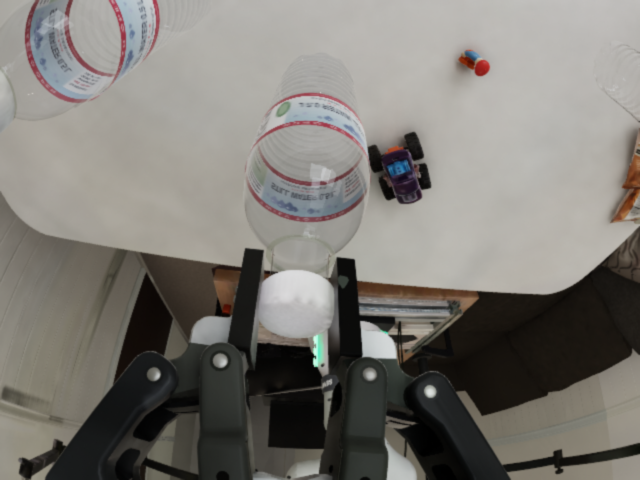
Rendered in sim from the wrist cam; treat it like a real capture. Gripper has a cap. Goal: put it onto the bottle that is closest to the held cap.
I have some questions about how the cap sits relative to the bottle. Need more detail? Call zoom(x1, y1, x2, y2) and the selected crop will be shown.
zoom(240, 220, 360, 340)
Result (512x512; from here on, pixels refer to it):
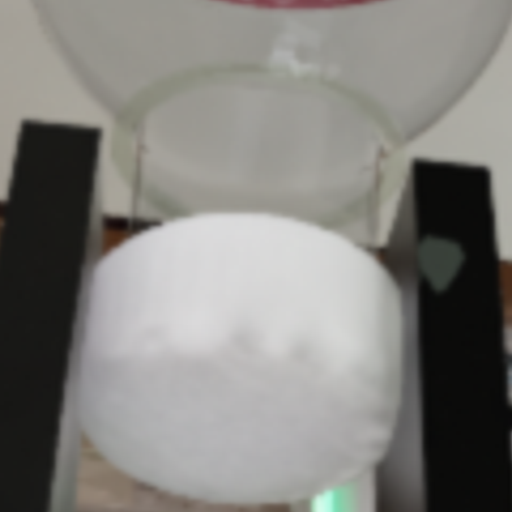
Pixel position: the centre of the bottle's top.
[251, 253]
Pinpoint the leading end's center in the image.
[243, 318]
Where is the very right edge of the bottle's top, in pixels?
[378, 261]
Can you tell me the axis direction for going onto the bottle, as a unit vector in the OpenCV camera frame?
[0.02, -0.78, 0.62]
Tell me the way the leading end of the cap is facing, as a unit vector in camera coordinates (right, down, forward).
[-0.01, -0.67, 0.75]
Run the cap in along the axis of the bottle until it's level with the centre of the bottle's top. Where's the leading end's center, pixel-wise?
[247, 261]
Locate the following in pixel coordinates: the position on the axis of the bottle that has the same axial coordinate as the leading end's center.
[247, 310]
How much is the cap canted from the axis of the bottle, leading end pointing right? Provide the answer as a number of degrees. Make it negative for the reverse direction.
-1
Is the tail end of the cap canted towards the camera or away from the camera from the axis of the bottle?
towards
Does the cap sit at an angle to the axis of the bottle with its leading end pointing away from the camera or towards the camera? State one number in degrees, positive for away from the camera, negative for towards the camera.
10
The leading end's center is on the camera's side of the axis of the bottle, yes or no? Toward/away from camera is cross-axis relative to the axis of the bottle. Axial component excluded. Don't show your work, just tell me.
no
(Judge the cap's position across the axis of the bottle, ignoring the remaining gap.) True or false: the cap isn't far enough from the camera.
False
